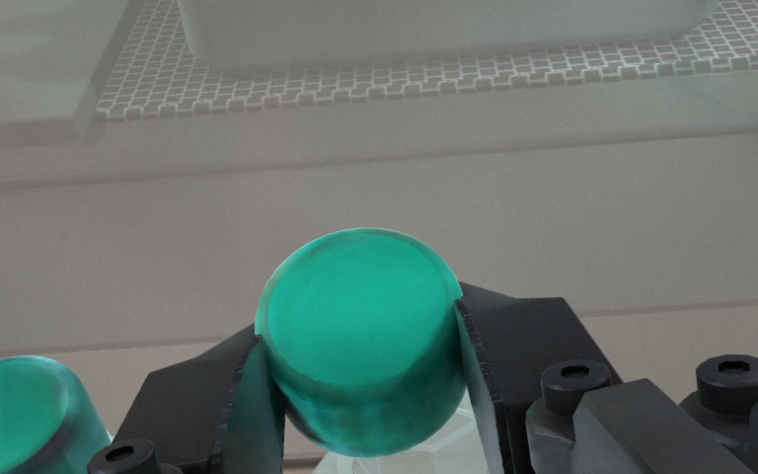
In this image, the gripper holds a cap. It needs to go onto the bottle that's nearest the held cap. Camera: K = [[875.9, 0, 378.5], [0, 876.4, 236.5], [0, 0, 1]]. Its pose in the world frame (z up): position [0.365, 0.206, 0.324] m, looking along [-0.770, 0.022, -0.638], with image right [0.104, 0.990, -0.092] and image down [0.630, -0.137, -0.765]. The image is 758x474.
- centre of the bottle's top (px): (418, 390)
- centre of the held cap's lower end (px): (372, 366)
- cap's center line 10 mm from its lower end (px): (363, 333)
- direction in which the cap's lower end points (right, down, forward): [0.12, 0.61, 0.78]
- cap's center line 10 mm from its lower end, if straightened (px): (365, 322)
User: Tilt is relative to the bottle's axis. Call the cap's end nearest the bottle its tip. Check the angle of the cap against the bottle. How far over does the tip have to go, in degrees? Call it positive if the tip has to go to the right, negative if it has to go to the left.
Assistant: -3°
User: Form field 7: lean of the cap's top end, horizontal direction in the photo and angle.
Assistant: Left, 3°
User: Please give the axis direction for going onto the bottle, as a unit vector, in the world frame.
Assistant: [0.00, 0.00, -1.00]
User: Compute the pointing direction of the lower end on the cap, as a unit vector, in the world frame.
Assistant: [-0.21, 0.06, -0.98]
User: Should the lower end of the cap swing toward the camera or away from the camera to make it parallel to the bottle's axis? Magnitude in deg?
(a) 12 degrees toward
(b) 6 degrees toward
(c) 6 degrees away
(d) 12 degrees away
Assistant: a
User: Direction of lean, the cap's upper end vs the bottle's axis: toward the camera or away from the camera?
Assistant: toward
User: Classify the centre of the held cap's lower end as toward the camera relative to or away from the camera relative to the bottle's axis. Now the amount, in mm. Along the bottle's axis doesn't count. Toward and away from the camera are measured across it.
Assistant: toward, 2.6 mm
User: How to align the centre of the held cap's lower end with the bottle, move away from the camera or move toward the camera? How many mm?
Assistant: away, 2.6 mm
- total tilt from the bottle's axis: 13 degrees
